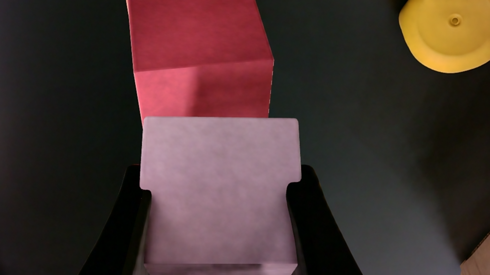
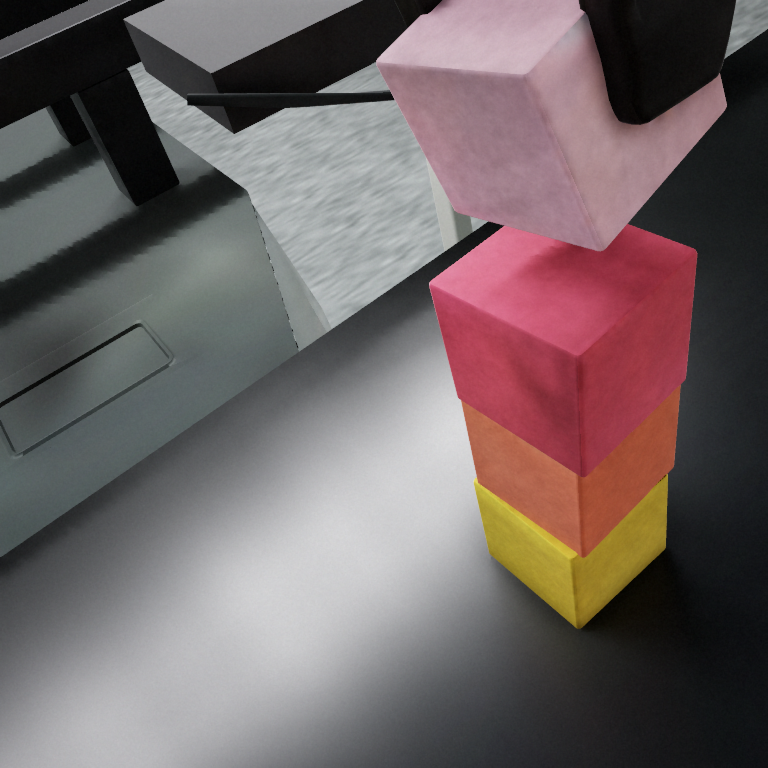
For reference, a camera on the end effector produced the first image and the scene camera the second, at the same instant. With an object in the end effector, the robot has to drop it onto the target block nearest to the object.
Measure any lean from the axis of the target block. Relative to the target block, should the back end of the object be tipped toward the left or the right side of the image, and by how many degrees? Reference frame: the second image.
Toward the right side, 15 degrees
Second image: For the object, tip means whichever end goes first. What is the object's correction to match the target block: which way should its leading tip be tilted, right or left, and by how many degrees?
Left, 15 degrees
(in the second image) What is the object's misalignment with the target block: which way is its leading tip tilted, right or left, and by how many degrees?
Right, 15 degrees
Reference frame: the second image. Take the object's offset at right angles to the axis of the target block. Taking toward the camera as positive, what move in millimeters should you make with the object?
4.7 mm
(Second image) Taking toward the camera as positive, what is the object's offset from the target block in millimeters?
-4.7 mm
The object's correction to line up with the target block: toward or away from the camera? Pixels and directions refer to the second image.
Toward
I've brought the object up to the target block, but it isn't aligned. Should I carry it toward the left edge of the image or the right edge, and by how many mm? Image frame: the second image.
The left edge, 5.4 mm
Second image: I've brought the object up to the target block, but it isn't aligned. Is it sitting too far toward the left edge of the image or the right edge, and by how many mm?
The right edge, 5.4 mm
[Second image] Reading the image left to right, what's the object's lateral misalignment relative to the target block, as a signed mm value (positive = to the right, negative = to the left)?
+5.4 mm
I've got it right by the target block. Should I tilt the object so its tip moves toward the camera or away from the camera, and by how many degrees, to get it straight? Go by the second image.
Tip toward the camera, 5°
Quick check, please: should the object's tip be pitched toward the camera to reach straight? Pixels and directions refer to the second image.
Yes
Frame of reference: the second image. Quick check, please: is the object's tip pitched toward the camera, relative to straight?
No
